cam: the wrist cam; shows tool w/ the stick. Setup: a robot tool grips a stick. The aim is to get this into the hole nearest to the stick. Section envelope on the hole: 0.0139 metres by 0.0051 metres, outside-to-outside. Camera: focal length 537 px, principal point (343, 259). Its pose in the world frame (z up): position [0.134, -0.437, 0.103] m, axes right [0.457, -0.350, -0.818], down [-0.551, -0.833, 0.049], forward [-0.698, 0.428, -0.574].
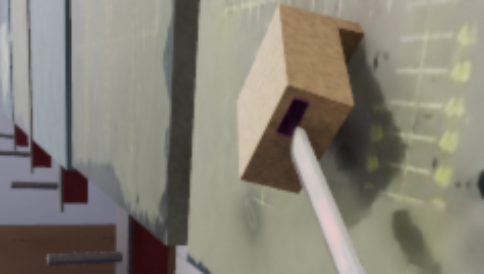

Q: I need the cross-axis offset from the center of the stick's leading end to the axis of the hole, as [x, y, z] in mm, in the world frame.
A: [-0.3, 0.0, -0.1]

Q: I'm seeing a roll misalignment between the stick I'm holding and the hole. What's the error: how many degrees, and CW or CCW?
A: 12° CCW

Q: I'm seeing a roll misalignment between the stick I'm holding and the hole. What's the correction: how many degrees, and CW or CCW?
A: 12° CW

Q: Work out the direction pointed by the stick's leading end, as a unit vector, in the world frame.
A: [-0.11, 0.99, -0.11]

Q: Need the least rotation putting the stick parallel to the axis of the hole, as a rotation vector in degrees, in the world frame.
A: [-9, -2, -6]

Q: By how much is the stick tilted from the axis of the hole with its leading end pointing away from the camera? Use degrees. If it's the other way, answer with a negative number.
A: 2

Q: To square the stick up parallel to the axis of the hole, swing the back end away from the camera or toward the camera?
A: Away
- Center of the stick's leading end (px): (295, 137)
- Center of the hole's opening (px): (292, 117)
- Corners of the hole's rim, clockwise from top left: (293, 98), (309, 103), (291, 136), (276, 131)
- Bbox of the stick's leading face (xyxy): [289, 124, 300, 149]
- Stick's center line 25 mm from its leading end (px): (318, 195)
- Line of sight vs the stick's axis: 42°
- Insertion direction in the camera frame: [-0.13, -0.82, 0.56]
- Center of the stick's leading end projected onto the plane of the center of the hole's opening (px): (292, 117)
